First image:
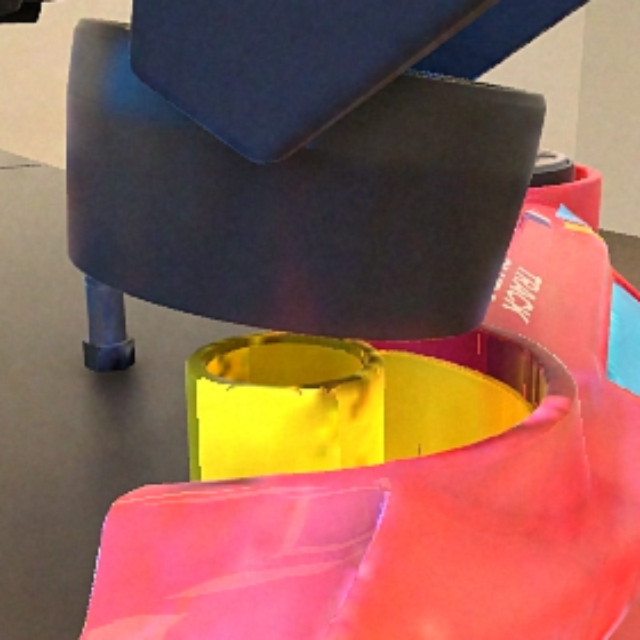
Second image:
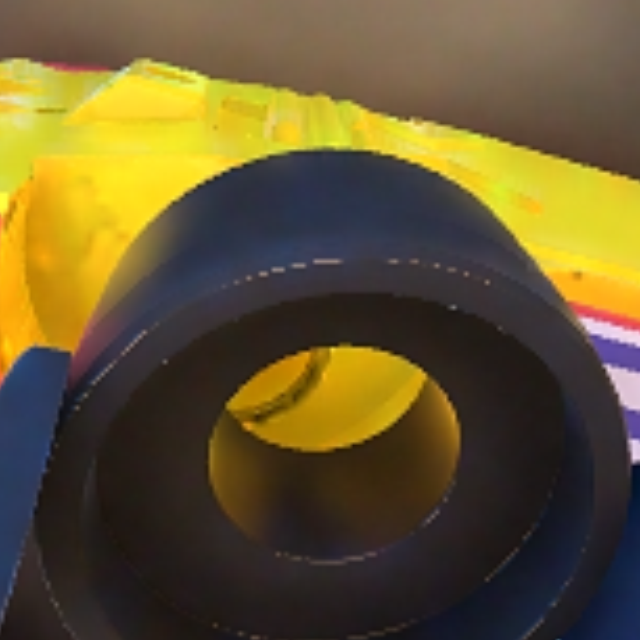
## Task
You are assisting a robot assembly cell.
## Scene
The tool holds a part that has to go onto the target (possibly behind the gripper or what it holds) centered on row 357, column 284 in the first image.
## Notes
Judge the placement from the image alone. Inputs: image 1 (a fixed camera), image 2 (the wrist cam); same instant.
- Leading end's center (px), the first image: [277, 280]
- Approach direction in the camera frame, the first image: [0.02, 0.94, 0.35]
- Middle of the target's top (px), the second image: [236, 340]
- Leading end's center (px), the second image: [322, 355]
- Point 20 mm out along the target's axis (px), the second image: [228, 433]
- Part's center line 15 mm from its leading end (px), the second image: [336, 455]
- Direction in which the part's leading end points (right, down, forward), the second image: [-0.13, -0.32, 0.94]
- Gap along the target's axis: 0.6 cm
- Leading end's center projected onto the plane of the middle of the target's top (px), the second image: [319, 332]
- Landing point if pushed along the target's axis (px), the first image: [278, 333]
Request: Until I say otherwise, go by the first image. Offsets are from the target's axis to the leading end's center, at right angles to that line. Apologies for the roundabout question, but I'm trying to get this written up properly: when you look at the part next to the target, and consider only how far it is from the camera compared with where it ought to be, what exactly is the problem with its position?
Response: It's too far from the camera
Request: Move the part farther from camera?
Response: No
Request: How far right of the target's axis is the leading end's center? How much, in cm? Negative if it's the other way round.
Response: -0.1
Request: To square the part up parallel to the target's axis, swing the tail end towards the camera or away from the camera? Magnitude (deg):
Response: 2° towards
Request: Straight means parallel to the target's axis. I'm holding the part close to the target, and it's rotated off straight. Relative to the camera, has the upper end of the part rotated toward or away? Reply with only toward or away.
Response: away
